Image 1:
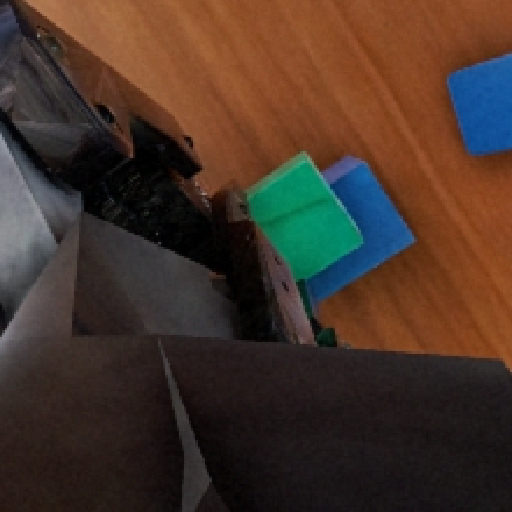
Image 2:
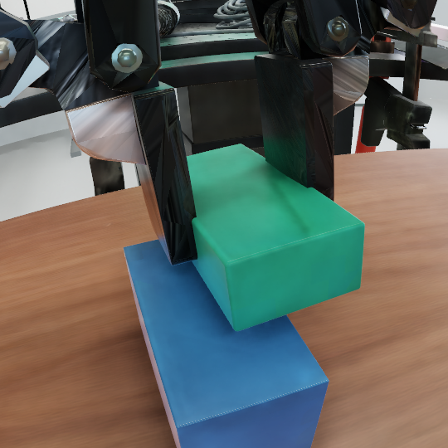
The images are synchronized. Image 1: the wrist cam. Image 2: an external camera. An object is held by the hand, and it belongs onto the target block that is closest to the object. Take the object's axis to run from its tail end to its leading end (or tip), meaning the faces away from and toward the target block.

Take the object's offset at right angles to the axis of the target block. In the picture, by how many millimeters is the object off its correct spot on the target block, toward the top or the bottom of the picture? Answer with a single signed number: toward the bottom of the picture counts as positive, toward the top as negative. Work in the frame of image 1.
-3.9 mm
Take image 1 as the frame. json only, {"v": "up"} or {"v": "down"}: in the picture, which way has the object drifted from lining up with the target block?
{"v": "up"}
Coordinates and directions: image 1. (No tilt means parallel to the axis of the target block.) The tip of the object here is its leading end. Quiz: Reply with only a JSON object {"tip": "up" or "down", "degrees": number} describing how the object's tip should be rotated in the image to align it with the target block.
{"tip": "down", "degrees": 6}
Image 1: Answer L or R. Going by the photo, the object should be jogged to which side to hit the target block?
R
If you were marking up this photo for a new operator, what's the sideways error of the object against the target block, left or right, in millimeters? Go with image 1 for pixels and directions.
Left, 18.3 mm
